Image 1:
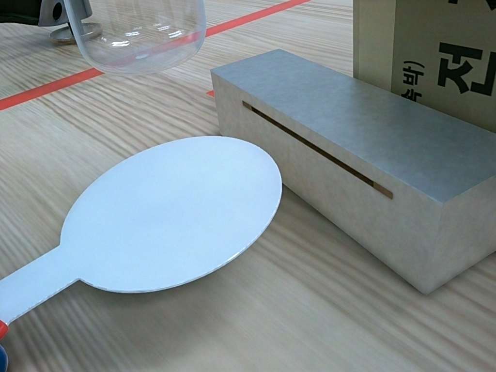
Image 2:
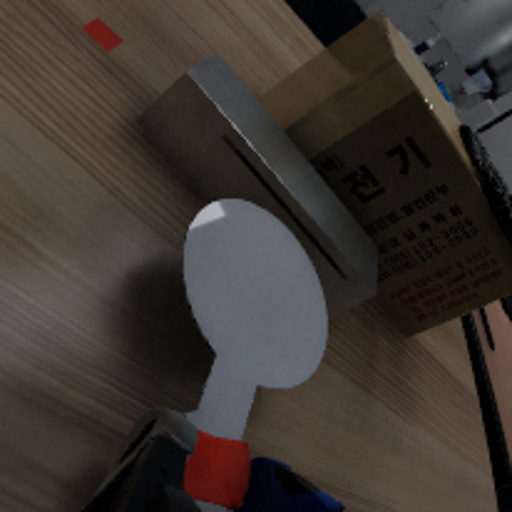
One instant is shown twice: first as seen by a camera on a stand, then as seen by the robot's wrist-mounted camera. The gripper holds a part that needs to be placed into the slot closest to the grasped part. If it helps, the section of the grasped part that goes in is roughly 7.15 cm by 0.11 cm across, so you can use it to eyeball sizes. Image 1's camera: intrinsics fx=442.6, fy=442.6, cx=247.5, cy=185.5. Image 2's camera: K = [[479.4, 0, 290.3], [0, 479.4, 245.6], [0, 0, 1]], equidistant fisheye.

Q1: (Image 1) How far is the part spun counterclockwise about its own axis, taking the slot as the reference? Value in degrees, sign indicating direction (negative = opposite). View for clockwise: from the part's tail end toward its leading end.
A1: 0
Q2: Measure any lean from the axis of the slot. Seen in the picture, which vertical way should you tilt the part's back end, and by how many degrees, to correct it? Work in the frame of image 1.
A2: Up, 9°
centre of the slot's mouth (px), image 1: (302, 140)
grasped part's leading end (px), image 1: (257, 147)
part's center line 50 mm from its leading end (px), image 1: (131, 223)
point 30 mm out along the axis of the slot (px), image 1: (230, 168)
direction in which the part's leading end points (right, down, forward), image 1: [0.79, -0.50, 0.36]
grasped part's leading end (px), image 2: (284, 226)
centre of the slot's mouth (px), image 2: (288, 211)
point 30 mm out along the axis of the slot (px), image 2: (275, 248)
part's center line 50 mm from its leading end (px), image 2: (253, 320)
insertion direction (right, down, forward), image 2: [0.17, -0.54, 0.82]
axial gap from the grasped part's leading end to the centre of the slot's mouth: 17.8 mm
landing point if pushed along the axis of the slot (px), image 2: (292, 205)
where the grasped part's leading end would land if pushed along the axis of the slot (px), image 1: (299, 130)
